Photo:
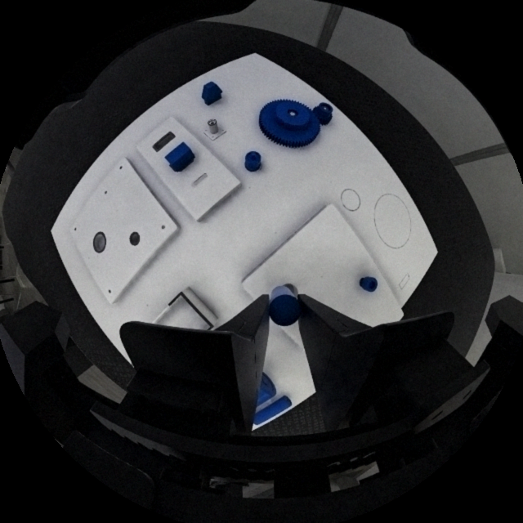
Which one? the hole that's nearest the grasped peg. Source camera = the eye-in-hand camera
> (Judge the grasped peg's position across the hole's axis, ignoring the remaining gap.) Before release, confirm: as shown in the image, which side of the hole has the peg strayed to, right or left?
Left
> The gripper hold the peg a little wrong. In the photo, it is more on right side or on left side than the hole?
Left side
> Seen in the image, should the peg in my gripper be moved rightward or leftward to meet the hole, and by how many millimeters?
Rightward, 8 mm
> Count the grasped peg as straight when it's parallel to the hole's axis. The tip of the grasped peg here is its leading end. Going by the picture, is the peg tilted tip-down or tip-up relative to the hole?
tip-down
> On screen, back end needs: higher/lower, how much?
Lower, 5°
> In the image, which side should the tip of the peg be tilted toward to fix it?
Left
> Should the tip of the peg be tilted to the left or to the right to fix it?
The tip should be tilted to the left.
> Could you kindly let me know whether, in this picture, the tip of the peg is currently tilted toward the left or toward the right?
The tip is tilted toward the right.
